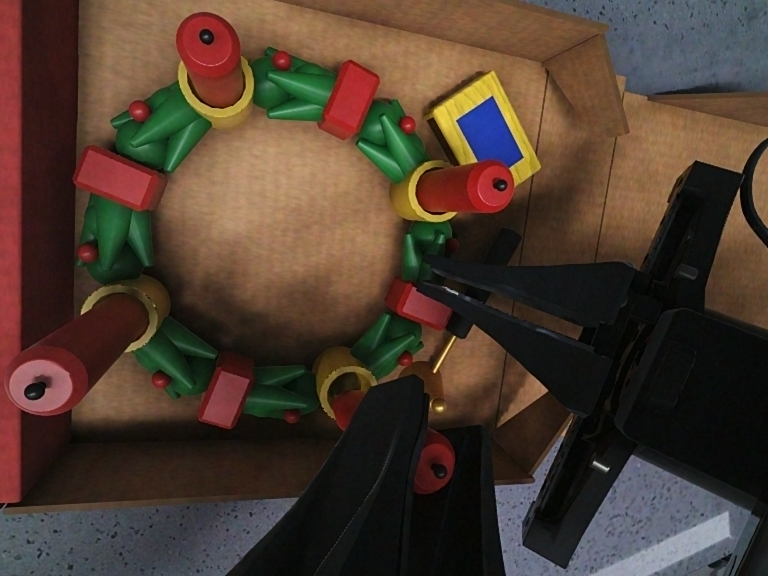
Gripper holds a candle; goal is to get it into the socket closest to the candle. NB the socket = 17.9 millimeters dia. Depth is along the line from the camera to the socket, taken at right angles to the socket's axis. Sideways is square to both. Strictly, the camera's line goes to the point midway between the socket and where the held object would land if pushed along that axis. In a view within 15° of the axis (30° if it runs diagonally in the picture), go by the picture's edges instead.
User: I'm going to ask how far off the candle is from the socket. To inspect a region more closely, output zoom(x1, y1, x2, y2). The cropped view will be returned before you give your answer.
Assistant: zoom(290, 330, 400, 440)
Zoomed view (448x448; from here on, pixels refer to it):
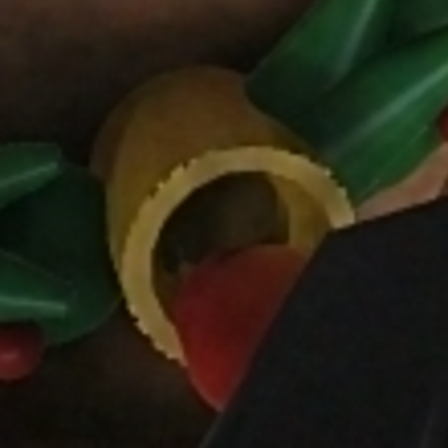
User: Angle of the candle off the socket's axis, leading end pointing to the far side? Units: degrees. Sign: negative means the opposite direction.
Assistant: 5.2
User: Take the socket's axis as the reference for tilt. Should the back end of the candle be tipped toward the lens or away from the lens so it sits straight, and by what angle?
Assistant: Away from the lens, 5.2°
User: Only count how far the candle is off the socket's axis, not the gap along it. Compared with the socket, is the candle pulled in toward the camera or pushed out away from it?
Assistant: Pushed out
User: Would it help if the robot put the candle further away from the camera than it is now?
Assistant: No
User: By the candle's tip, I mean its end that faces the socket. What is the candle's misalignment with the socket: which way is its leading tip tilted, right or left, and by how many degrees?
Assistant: Left, 10.9 degrees
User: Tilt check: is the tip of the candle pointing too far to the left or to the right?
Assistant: left
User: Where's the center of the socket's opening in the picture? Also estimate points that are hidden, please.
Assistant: [244, 261]
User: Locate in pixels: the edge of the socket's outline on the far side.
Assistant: [283, 338]
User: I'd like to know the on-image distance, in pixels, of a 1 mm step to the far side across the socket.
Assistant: 9.4
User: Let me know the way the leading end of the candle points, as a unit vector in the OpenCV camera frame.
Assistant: [-0.39, 0.00, 0.92]
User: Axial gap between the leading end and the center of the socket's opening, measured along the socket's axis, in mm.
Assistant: 3.7 mm
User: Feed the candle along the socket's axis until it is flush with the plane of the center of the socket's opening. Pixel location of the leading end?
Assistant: [223, 292]
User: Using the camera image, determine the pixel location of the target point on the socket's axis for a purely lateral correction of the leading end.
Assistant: [252, 275]
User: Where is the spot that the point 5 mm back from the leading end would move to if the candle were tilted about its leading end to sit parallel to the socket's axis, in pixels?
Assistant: [240, 328]
